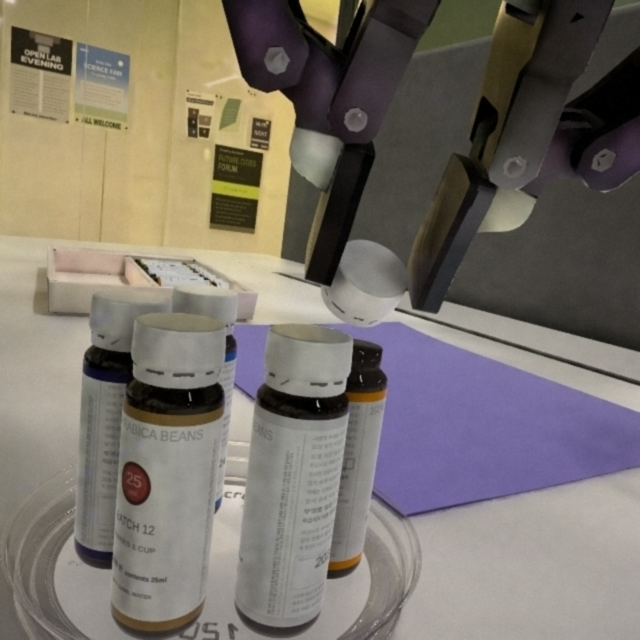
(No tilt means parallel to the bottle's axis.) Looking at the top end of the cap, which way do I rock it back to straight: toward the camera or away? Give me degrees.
Away from the camera, 38°

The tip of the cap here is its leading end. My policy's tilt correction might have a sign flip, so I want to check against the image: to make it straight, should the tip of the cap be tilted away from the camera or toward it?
The tip should be tilted toward the camera.

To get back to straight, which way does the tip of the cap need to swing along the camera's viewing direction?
Toward the camera

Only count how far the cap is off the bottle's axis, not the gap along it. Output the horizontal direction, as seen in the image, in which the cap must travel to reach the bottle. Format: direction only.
right

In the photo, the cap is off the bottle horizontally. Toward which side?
The left side

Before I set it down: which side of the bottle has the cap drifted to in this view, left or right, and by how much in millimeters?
Left, 1.1 millimeters

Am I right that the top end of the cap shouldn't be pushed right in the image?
Yes

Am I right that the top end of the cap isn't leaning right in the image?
No

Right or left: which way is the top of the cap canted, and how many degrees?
Right, 17 degrees

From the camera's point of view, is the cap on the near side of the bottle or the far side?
The near side.
